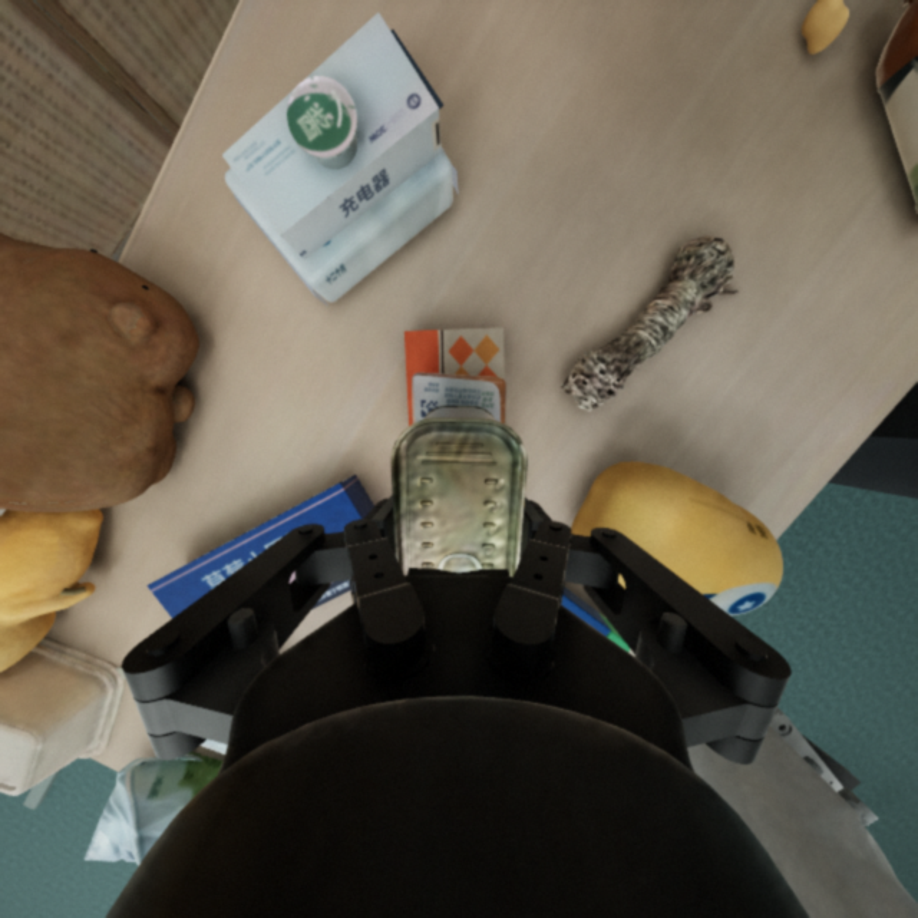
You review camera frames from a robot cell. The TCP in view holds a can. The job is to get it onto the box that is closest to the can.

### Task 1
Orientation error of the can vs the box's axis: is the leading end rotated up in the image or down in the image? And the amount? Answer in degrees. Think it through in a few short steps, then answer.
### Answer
Leading end at (458, 474)
50 mm back along its center line: (458, 503)
If it were straight, that would be at (458, 492)
The difference has a component of 11.4 px down in the image
At about 1.79 px/mm, that's 11.4 / 1.79 = 6.4 mm
Its tail end leans asin(6.4 / 50) = 7° that way, so its leading end points up in the image
=> up, 7°
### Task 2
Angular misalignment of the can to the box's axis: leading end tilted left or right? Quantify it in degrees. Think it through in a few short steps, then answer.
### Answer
Leading end at (458, 474)
50 mm back along its center line: (458, 503)
If it were straight, that would be at (458, 492)
The difference has a component of 0.2 px left
At about 1.84 px/mm, that's 0.2 / 1.84 = 0.1 mm
Its tail end leans asin(0.1 / 50) = 0° that way
=> 0°
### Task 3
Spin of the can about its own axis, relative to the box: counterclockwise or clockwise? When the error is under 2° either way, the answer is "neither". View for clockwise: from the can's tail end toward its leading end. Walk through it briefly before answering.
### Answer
Across its leading end, its midline runs from (422, 473) to (495, 474)
Matched to the box, that would run from (422, 475) to (495, 472)
So it's rolled about 3° clockwise
=> clockwise
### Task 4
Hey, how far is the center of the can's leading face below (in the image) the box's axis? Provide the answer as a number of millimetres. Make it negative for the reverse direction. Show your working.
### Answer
Leading end at (458, 474), box at (458, 461)
Gap along the axis ≈ 62.3 mm
Pushed straight on, it lands at (458, 460)
Its miss has a component of 0.7 px up in the image
Scale that way ≈ 1.06 px/mm
Offset = 0.7 / 1.06 = 0.7 mm
=> -0.7
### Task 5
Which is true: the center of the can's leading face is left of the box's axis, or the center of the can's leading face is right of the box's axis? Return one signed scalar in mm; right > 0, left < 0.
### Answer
0.6
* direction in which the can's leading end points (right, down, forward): [0.00, -0.27, 0.96]
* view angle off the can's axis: 19°
